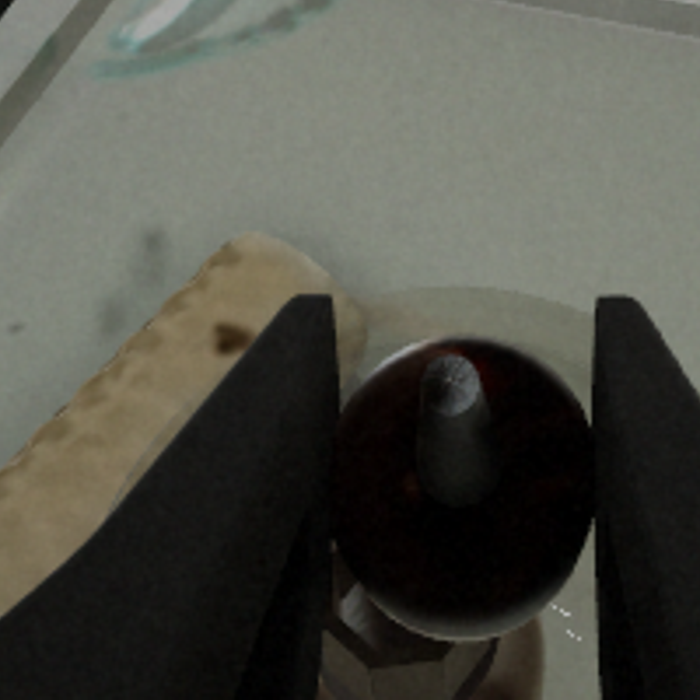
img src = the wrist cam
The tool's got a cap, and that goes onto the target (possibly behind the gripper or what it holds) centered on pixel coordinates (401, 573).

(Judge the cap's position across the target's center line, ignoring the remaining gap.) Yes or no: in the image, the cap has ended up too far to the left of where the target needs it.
No
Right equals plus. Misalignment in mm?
5.9 mm
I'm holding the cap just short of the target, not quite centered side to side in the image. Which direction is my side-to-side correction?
Leftward.
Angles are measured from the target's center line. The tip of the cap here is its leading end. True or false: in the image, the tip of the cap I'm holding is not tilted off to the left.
True
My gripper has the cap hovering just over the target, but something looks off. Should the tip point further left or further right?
Further left.
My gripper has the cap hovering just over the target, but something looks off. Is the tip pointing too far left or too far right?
Too far right.
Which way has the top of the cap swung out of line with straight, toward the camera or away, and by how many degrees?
Toward the camera, 17°
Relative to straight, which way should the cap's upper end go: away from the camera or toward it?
Its upper end should go away from the camera.
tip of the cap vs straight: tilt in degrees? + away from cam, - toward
+17°
